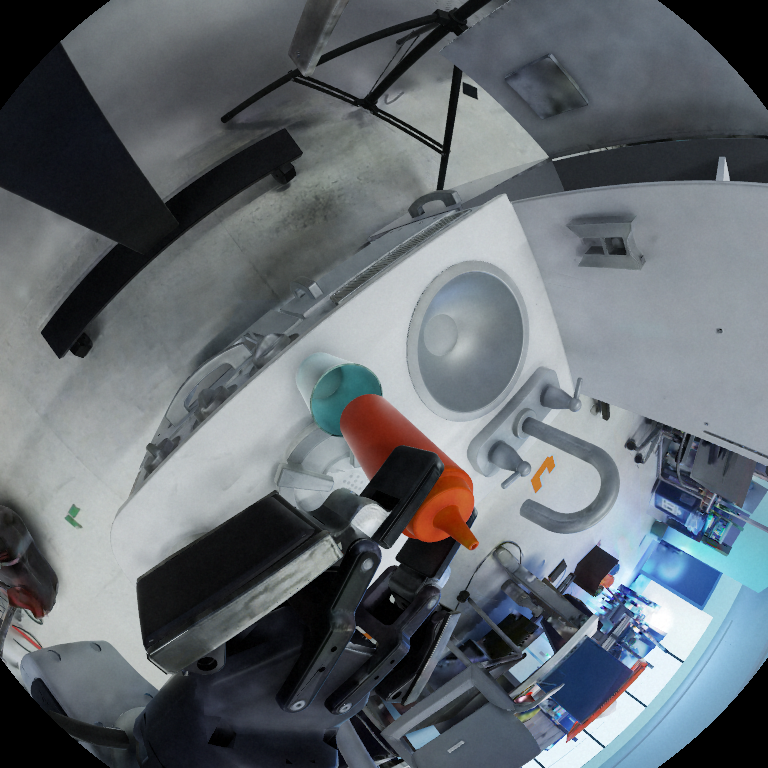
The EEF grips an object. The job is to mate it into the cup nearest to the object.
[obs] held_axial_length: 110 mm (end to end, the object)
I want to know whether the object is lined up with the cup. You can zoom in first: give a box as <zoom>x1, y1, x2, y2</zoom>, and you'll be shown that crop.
<zoom>290, 290, 590, 590</zoom>
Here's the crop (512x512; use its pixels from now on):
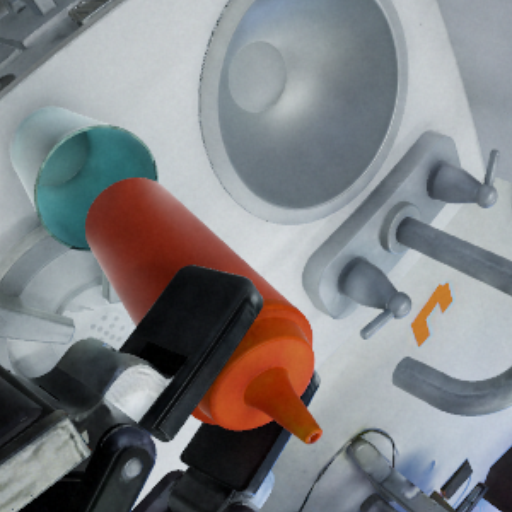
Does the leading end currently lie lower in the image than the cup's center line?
Yes
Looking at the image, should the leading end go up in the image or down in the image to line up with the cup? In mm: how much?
Up, 10 mm
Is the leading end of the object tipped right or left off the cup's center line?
Right
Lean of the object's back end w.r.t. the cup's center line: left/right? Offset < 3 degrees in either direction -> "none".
Left
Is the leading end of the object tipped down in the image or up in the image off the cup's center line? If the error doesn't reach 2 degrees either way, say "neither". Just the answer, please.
Up
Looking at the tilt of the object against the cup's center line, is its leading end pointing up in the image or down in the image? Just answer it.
Up
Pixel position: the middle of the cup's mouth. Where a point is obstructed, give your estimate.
(99, 190)
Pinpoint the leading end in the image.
(131, 222)
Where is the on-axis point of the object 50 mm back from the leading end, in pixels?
(189, 295)
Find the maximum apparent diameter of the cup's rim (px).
126 px
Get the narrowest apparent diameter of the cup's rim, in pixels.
112 px
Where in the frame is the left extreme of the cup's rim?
(37, 199)
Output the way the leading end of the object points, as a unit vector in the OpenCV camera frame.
[-0.37, -0.31, 0.88]
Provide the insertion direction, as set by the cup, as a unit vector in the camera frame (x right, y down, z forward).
[-0.44, -0.25, 0.86]
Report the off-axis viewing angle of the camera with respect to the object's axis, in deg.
31 degrees
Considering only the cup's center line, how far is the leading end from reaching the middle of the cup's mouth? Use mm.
9 mm
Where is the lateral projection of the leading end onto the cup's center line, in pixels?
(108, 198)
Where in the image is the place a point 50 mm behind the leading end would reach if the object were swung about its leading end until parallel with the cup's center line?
(202, 283)
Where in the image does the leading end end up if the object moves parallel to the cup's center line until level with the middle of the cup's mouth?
(121, 213)
